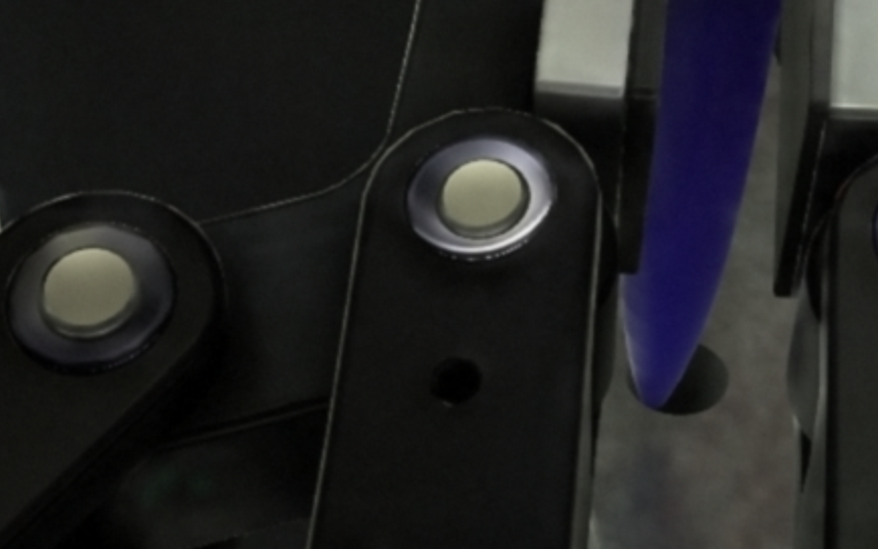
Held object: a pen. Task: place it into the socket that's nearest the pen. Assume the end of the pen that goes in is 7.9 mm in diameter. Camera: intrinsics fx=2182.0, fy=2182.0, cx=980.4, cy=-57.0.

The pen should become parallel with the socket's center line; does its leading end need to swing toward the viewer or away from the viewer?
Toward
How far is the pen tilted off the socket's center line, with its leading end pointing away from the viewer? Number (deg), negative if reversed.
13
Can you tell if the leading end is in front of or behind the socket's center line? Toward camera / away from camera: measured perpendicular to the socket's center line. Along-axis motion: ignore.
In front
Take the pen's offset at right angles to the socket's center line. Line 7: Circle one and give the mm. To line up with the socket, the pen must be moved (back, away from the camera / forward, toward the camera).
Back, away from the camera, 5.8 mm
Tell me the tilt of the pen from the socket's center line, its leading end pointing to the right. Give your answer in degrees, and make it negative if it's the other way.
0
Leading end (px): [653, 397]
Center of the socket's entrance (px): [677, 376]
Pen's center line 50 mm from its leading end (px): [703, 55]
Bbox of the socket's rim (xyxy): [625, 339, 728, 415]
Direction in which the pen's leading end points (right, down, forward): [-0.18, 0.67, 0.72]
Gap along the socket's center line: 3.0 mm
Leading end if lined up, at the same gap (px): [680, 354]
